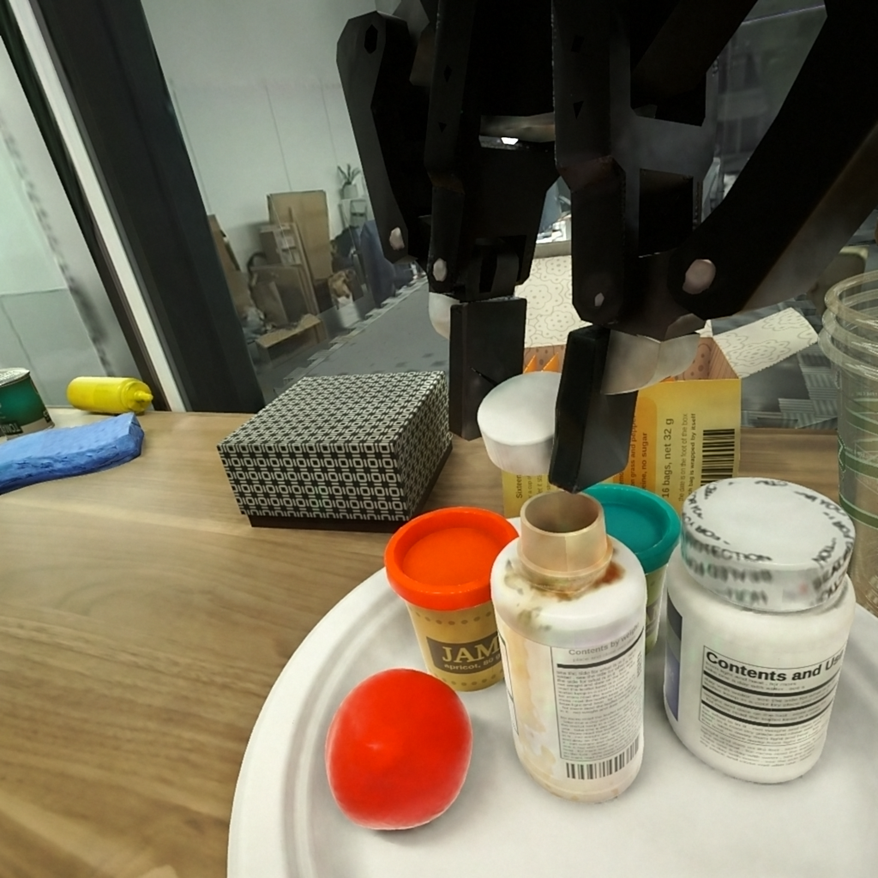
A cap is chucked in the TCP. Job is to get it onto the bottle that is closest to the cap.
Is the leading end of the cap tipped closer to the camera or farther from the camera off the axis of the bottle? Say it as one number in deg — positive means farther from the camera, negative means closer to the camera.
17
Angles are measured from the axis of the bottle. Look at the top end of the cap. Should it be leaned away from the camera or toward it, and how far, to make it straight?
Away from the camera, 17 degrees
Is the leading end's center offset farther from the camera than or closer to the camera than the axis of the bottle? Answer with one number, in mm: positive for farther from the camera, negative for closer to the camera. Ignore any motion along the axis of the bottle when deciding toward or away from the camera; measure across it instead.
5.0
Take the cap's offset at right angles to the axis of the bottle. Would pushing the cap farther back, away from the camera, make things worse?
Yes
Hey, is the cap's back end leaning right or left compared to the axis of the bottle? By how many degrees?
left, 8°
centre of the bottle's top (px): (561, 510)
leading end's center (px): (538, 437)
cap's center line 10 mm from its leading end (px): (530, 408)
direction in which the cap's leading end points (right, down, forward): [0.32, 0.70, 0.64]
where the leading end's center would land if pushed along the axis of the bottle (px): (543, 500)
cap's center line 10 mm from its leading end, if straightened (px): (536, 401)
